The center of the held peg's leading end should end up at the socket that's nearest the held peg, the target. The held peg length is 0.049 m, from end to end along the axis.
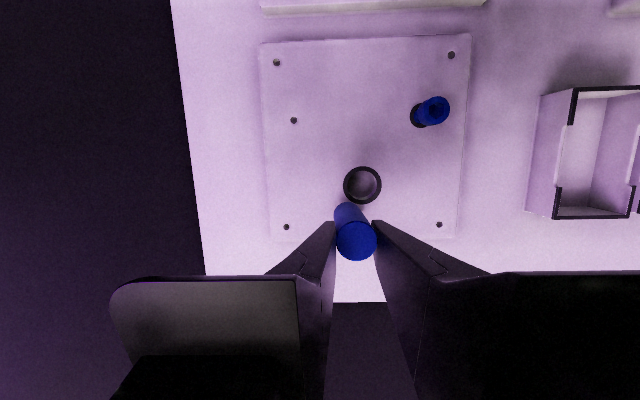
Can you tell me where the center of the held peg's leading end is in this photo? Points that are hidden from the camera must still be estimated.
[347, 215]

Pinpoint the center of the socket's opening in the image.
[362, 185]

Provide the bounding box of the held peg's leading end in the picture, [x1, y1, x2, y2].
[333, 201, 361, 228]

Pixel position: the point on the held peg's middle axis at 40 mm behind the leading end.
[354, 234]

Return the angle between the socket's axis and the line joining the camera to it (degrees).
11 deg

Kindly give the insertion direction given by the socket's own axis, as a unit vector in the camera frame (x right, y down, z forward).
[0.03, -0.20, 0.98]

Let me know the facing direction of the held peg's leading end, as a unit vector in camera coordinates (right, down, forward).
[0.04, -0.14, 0.99]

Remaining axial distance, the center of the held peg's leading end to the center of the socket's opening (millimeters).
Hard to tell when looking along the axis: probably 0 to 11 mm. A look from the side would settle it.

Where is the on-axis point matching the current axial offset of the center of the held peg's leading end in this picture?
[362, 186]

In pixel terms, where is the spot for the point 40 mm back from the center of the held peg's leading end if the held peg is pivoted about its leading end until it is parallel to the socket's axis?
[354, 240]

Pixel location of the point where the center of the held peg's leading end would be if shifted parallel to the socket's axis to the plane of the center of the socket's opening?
[346, 214]

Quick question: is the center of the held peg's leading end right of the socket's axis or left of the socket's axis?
Left

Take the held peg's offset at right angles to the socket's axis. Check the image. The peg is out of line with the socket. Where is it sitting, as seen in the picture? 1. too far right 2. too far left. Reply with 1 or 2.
2

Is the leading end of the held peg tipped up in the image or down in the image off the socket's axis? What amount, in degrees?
Down, 4 deg

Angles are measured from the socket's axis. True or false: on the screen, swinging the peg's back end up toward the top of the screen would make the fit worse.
True

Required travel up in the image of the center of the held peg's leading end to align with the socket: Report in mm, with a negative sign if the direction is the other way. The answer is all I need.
17.0

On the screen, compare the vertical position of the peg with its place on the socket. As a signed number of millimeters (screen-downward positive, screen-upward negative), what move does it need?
-17.0 mm

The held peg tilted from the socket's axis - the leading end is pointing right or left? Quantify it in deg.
0 deg

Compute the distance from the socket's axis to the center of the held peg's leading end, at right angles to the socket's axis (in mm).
18.9 mm
